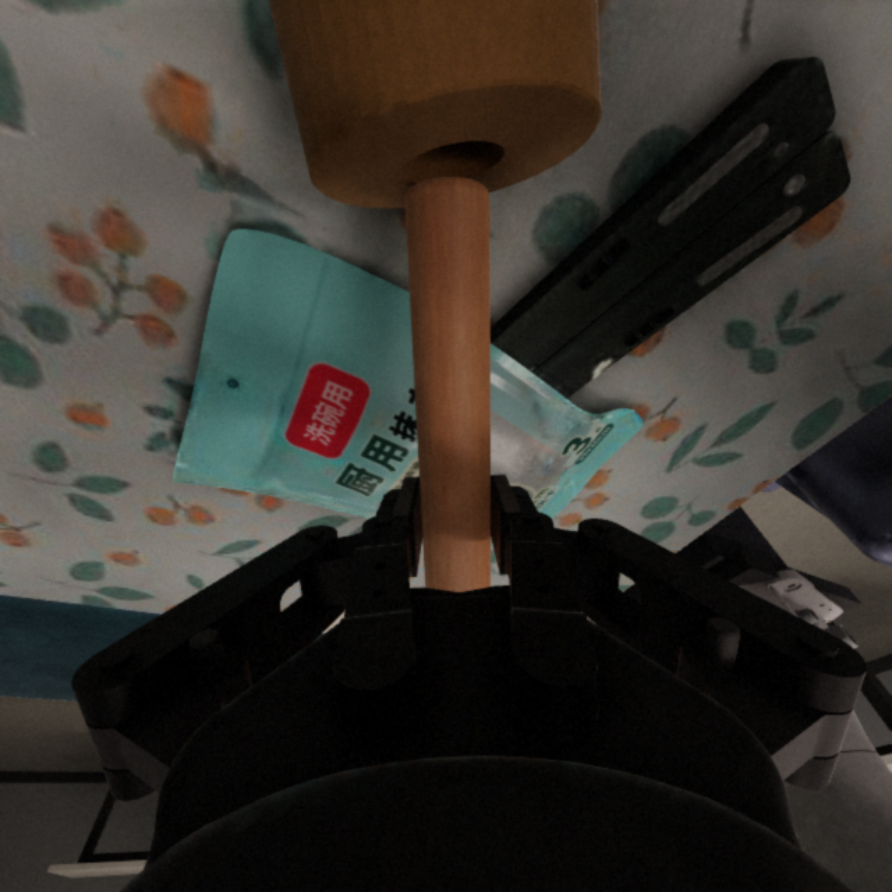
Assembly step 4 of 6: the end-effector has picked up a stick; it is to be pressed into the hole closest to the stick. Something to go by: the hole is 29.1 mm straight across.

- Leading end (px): (446, 188)
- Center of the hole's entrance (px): (452, 164)
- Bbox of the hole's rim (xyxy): [401, 140, 504, 183]
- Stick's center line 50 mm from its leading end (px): (451, 355)
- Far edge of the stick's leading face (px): (448, 200)
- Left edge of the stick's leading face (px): (406, 191)
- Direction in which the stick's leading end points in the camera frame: [-0.03, -0.95, -0.30]
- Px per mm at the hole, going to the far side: 1.3
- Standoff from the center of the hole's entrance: 2.9 mm
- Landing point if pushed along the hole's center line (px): (445, 178)
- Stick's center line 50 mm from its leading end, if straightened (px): (470, 353)
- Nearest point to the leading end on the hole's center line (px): (453, 176)
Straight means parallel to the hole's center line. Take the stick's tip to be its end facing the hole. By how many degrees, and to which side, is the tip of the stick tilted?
7.5° to the right
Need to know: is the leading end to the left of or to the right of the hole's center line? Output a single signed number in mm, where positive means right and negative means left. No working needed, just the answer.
-2.6
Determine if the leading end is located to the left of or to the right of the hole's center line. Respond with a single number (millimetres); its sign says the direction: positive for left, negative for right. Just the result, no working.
+2.6
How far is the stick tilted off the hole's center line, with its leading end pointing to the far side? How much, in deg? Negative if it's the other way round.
+1.1
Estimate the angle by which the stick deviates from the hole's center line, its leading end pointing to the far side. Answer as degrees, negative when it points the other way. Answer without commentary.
+1.1
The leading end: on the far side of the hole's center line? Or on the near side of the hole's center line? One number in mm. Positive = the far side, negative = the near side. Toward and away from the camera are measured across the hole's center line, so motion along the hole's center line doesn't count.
+9.8
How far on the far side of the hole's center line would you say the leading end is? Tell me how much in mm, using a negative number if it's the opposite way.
+9.8
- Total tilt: 7.6 degrees
